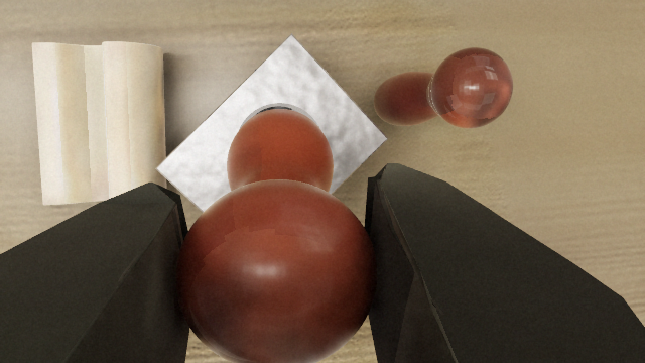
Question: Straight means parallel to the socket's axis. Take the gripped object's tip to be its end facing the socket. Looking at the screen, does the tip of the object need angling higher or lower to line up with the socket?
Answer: Lower
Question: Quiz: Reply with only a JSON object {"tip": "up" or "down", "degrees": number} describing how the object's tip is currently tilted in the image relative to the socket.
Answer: {"tip": "up", "degrees": 17}
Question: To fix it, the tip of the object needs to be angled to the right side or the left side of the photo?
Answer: It needs to be angled to the left side.
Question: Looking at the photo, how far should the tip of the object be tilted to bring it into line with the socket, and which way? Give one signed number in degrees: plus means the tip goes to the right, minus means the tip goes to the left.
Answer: -2°
